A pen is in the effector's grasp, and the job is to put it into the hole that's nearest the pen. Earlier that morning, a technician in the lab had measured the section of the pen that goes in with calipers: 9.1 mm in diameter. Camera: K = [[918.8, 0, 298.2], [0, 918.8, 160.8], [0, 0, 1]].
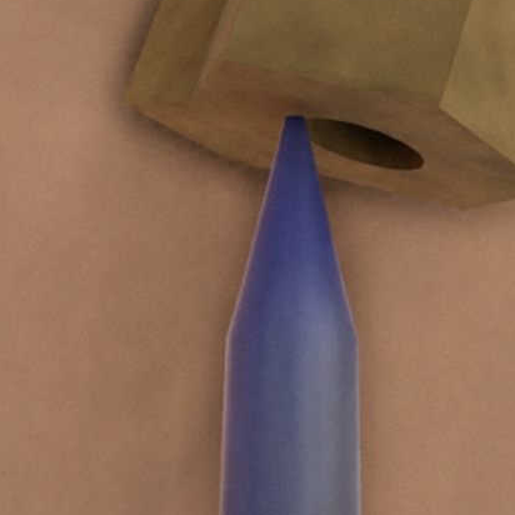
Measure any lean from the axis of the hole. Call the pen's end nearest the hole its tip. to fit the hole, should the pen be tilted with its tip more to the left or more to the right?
right
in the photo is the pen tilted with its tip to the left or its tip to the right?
left
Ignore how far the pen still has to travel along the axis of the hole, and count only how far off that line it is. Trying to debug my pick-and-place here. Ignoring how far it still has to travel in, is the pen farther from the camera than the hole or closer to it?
Closer
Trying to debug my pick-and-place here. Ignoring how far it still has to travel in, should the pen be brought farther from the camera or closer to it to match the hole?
Farther
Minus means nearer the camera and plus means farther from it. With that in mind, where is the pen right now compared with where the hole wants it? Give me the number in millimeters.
-5.0 mm
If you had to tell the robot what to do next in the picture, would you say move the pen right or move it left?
I'd say move it right.
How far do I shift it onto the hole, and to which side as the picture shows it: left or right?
5.3 mm to the right
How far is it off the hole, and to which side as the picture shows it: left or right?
5.3 mm to the left
